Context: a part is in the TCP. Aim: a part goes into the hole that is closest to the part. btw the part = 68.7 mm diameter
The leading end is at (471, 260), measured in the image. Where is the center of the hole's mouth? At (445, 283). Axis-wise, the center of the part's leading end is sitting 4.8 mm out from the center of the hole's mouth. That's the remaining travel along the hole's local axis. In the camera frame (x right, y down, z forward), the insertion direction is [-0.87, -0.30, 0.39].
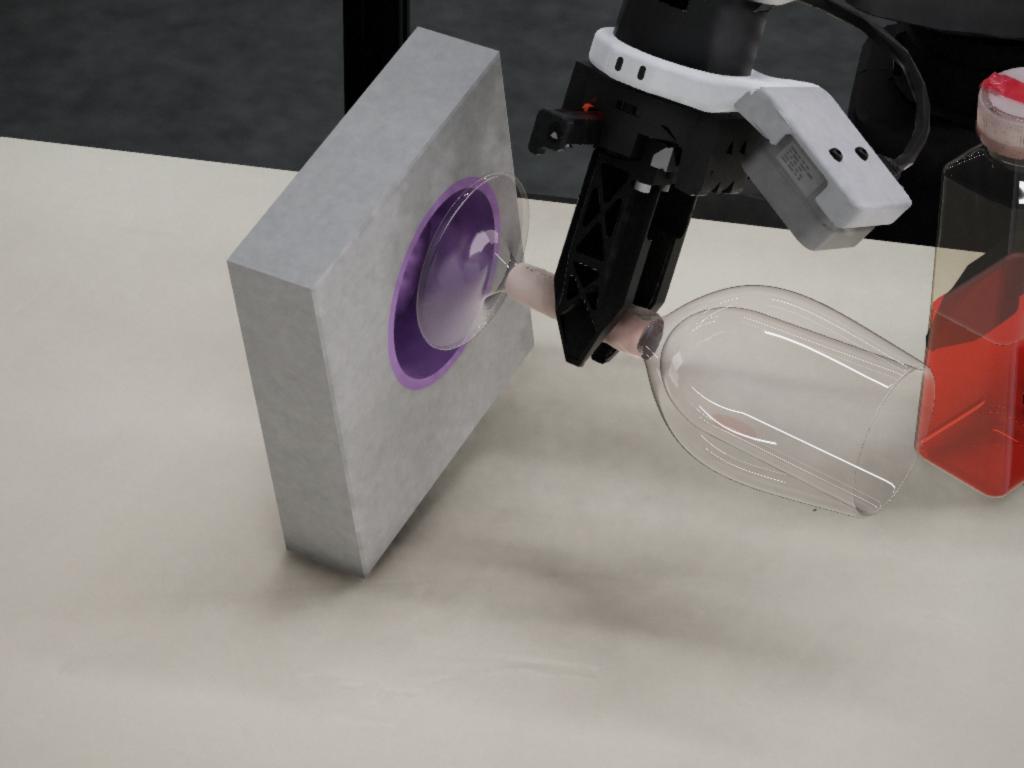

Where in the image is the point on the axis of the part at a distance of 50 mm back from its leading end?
(585, 309)
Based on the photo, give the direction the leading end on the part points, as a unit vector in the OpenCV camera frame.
[-0.82, -0.37, 0.44]
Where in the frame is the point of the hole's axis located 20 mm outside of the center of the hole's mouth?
(493, 299)
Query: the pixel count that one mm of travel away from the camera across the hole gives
1.1
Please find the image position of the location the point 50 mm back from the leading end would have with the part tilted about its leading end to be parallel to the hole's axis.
(592, 300)
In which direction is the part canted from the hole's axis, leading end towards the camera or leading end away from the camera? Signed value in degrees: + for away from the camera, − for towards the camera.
3
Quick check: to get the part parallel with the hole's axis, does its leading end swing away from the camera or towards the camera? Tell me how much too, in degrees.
towards, 3°
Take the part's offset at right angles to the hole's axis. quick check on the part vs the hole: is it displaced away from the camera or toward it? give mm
away from the camera, 4 mm
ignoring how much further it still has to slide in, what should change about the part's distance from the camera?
make it closer
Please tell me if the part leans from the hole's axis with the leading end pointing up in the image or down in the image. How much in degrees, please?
up, 4°
